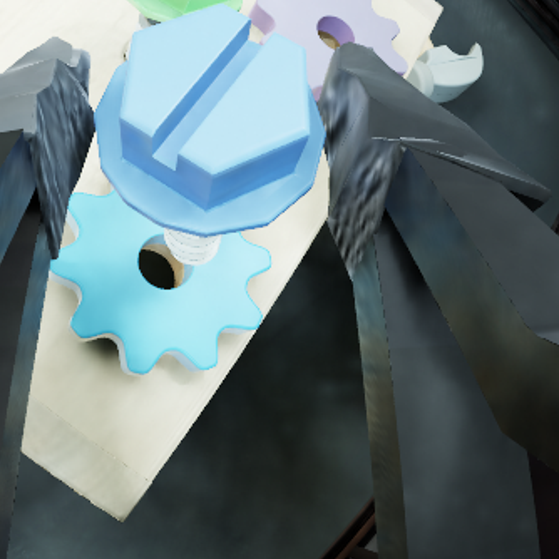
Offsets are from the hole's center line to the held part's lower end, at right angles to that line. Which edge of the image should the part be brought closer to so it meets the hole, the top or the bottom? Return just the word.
bottom
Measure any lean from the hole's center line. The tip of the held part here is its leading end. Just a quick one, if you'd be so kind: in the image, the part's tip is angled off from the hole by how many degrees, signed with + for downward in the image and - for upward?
+4.9°
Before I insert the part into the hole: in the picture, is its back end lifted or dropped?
Lifted
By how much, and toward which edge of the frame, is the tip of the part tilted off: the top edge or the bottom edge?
4.9° toward the bottom edge
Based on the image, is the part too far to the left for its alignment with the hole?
No
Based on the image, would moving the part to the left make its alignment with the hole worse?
No
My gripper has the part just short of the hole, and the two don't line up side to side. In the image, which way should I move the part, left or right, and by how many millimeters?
Left, 3 mm
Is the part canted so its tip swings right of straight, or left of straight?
Right
